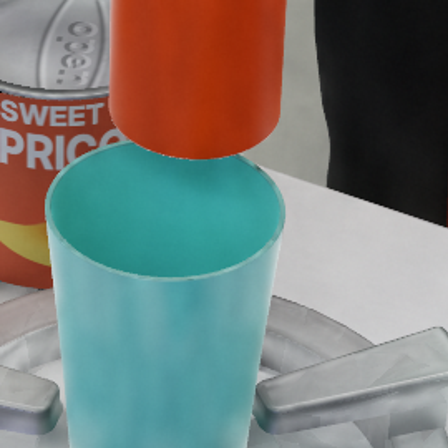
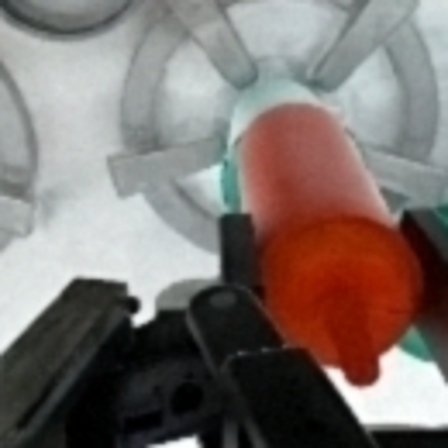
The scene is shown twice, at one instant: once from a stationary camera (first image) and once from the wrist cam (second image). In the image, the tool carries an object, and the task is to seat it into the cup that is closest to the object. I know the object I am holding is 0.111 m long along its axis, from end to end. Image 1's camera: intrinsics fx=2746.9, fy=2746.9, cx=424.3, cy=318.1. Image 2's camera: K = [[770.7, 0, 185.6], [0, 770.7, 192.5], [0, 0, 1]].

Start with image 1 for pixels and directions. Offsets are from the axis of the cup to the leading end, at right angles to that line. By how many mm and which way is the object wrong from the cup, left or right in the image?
5.1 mm right
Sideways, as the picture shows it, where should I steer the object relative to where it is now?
Further left
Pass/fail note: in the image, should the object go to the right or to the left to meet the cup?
To the left
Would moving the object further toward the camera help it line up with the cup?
Yes
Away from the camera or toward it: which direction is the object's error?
Away from the camera.
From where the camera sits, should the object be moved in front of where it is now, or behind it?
in front
